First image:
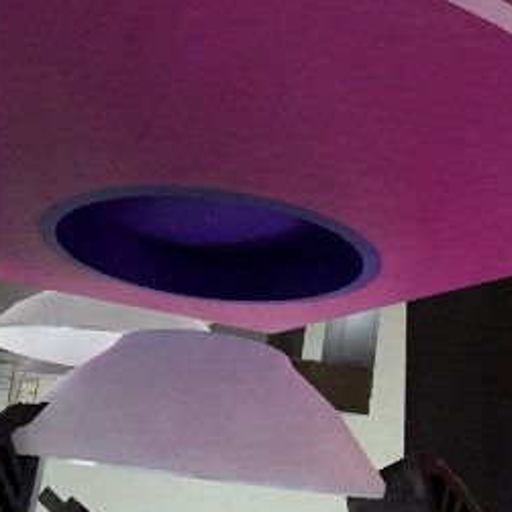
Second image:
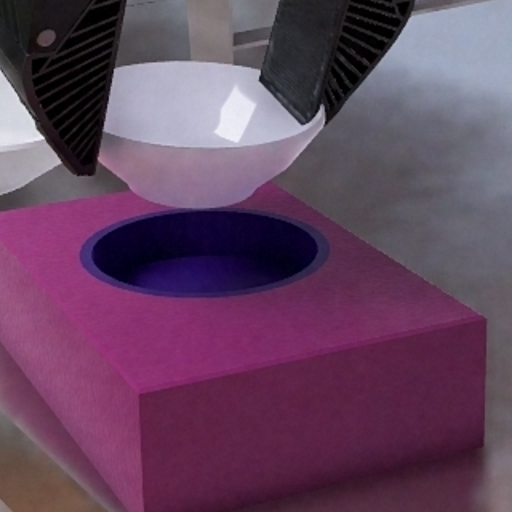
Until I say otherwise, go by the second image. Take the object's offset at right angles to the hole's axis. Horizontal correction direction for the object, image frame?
right

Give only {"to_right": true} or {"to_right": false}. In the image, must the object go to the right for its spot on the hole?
{"to_right": true}

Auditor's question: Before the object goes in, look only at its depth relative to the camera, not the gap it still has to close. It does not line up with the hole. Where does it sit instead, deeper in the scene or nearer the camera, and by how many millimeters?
Deeper in the scene, 1.2 mm

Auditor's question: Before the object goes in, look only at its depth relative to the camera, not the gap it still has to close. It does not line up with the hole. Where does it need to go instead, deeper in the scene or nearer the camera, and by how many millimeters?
Nearer the camera, 1.2 mm

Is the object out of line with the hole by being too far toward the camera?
No

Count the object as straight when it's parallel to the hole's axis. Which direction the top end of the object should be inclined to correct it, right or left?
It should be inclined to the left.

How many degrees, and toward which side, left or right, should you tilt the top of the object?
4 degrees, left

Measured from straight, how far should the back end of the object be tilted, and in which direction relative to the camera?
4°, away from the camera

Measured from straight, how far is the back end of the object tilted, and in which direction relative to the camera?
4°, toward the camera

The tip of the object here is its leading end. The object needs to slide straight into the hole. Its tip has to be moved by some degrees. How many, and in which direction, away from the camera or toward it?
4 degrees, toward the camera.
